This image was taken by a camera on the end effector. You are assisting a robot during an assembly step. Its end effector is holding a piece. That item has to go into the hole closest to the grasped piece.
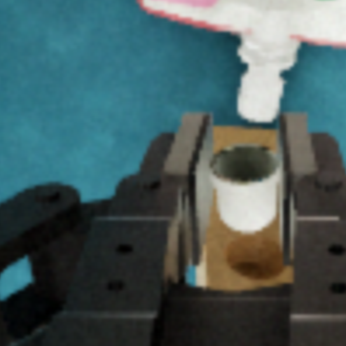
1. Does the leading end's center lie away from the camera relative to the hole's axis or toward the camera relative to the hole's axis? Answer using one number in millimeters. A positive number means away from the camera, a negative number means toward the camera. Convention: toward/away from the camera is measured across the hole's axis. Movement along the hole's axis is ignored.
+3.5
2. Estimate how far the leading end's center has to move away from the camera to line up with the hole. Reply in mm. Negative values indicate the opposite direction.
-3.5
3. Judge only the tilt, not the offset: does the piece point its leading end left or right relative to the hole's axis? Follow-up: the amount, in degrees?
right, 9 deg
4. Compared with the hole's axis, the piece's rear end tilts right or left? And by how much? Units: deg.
left, 9 deg
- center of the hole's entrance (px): (256, 256)
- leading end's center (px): (247, 216)
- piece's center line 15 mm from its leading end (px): (245, 169)
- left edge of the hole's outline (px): (224, 251)
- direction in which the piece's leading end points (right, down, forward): [0.02, 0.87, 0.49]
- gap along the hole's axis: 10.2 mm
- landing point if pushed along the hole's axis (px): (243, 245)
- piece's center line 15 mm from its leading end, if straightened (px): (255, 168)
